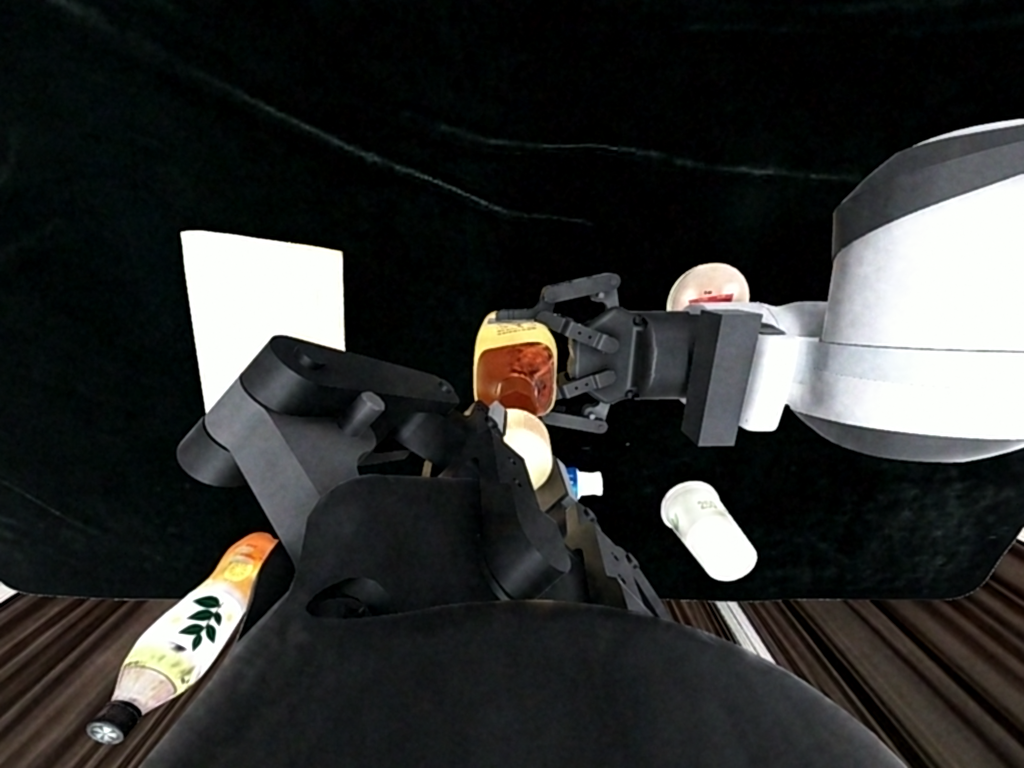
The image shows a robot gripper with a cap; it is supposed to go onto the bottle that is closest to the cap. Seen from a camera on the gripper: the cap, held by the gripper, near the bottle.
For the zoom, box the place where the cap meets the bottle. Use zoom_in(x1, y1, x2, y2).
zoom_in(450, 370, 600, 520)
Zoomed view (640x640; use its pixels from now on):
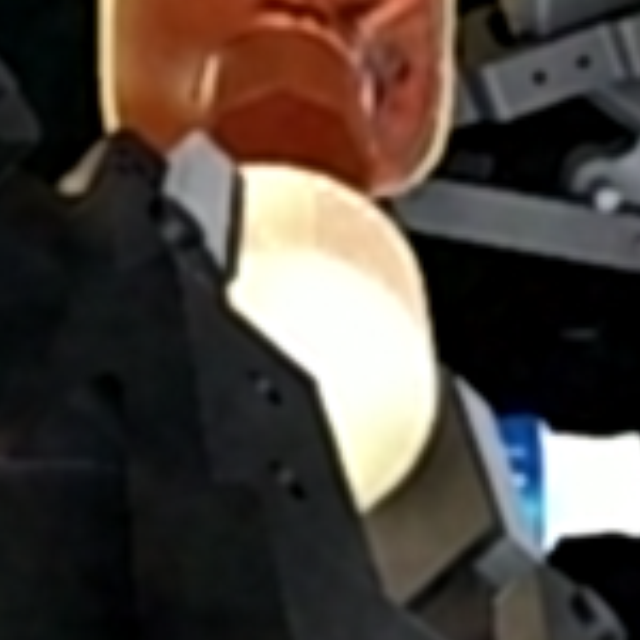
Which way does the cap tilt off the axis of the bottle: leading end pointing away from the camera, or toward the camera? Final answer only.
Away
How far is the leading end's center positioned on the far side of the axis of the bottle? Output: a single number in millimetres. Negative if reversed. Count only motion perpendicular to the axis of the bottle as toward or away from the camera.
4
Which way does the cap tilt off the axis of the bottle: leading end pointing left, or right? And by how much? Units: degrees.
1° right
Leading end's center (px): (280, 297)
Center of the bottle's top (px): (281, 169)
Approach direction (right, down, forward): [0.00, -0.32, 0.95]
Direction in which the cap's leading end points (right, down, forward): [0.02, -0.21, 0.98]
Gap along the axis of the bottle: 27 mm
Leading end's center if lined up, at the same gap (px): (283, 264)
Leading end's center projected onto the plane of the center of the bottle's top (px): (278, 198)
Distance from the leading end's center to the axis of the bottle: 4 mm
